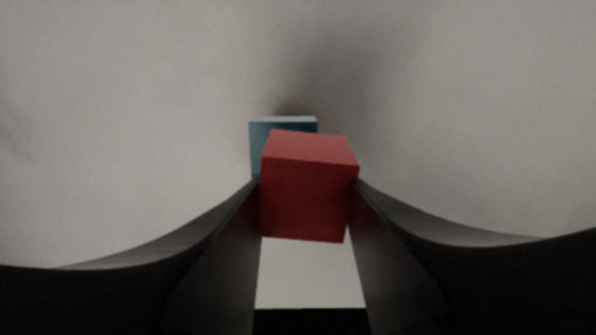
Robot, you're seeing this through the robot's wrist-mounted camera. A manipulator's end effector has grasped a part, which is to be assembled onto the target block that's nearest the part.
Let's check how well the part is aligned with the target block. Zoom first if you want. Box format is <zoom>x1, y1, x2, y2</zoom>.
<zoom>190, 50, 400, 260</zoom>
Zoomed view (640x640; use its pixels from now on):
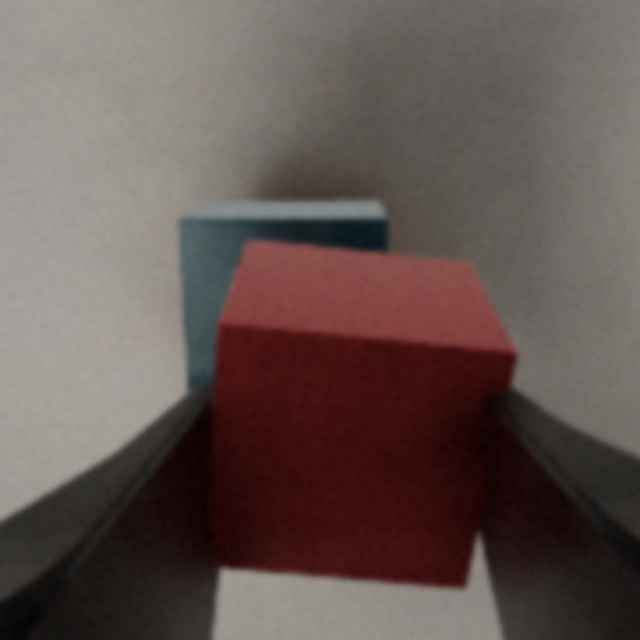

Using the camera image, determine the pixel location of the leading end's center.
(346, 352)

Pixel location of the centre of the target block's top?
(285, 320)

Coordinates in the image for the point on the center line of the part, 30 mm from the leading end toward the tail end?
(350, 432)

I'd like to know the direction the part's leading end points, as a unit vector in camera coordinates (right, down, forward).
[0.00, -0.41, 0.91]

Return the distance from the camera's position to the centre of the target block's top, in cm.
15.7 cm

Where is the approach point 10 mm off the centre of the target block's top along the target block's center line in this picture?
(282, 333)

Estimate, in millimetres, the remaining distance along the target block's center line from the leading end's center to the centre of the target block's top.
Hard to tell when looking along the axis: probably 0 to 13 mm. A look from the side would help.

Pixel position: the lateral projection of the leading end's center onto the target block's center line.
(282, 332)

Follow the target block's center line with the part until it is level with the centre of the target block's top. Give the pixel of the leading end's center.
(345, 340)

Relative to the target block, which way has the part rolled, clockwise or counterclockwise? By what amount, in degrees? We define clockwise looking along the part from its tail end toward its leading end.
clockwise, 6°

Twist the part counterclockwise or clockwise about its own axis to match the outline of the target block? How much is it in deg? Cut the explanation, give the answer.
counterclockwise, 6°

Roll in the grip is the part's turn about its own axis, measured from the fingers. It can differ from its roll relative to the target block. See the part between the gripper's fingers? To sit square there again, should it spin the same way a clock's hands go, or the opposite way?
It should spin the opposite way to a clock's hands, by 10°.

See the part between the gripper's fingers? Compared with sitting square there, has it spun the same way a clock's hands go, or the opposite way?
It has spun the same way as a clock's hands, by 10°.

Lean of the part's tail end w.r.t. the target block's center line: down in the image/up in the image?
down

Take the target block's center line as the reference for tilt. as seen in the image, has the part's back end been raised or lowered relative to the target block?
it's been lowered.

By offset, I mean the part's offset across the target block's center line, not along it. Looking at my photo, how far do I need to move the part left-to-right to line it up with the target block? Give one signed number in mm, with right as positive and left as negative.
-11.9 mm

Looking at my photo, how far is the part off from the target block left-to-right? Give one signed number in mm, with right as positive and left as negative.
+11.9 mm

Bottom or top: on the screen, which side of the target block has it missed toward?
bottom

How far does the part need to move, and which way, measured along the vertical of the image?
3.9 mm toward the top

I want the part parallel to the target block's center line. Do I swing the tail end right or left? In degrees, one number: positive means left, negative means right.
0
